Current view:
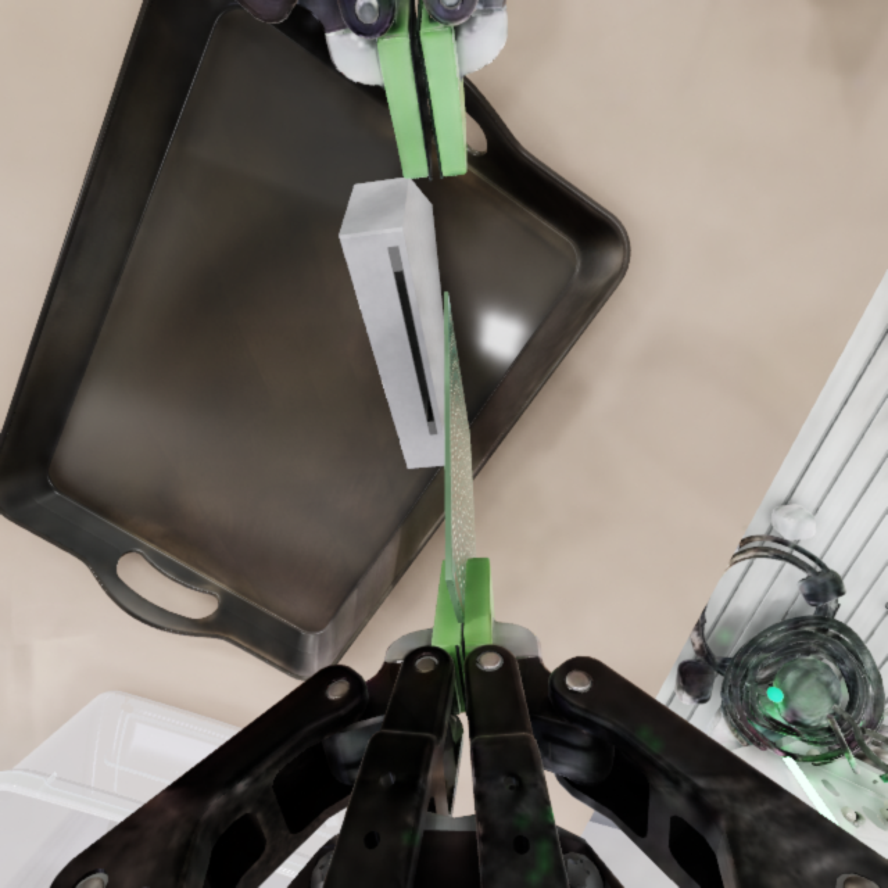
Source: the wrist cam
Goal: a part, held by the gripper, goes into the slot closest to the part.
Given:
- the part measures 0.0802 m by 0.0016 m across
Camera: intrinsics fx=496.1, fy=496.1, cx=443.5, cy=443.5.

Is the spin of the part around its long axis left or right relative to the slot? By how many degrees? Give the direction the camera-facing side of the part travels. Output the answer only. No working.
left, 1°
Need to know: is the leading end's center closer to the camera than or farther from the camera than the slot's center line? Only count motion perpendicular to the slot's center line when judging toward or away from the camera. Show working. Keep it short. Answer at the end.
Leading end at (458, 372), slot at (416, 356)
Gap along the axis ≈ 5.2 mm
Pushed straight in, it lands at (458, 365)
Its miss has a component of 7.8 px farther from the camera
Scale that way ≈ 1.78 px/mm
Offset = 7.8 / 1.78 = 4.4 mm
Final answer: farther
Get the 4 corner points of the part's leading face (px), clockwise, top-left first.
(443, 291), (448, 291), (470, 434), (466, 435)
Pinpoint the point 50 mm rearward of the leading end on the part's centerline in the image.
(461, 458)
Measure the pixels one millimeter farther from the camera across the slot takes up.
1.8
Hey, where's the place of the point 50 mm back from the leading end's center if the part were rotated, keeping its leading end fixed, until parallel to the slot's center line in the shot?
(461, 459)
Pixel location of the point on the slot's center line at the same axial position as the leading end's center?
(416, 364)
